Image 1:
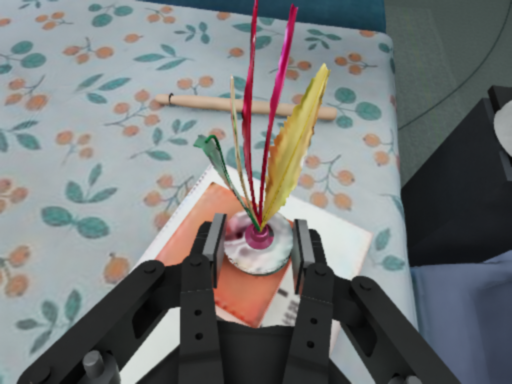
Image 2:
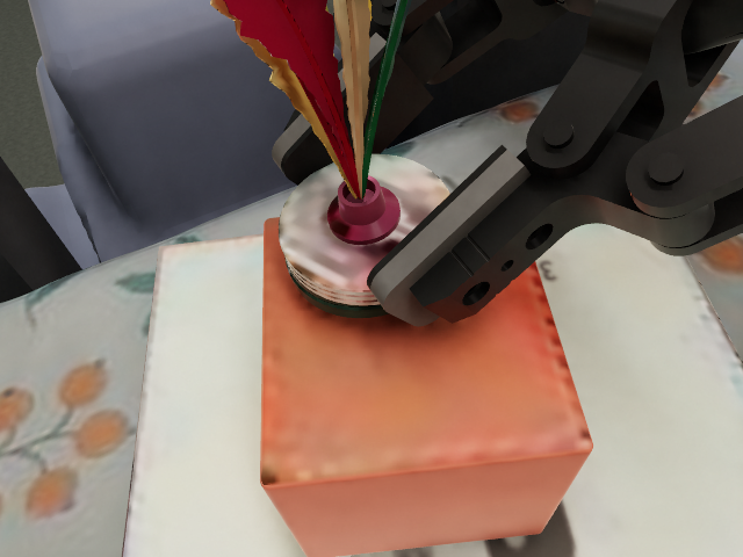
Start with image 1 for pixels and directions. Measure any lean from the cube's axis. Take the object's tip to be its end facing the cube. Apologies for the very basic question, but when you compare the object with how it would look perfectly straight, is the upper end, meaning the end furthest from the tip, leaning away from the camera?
Yes

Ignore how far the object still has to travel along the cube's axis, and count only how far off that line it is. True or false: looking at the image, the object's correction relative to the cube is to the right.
False

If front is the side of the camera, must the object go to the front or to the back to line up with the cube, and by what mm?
To the back, 2.2 mm.
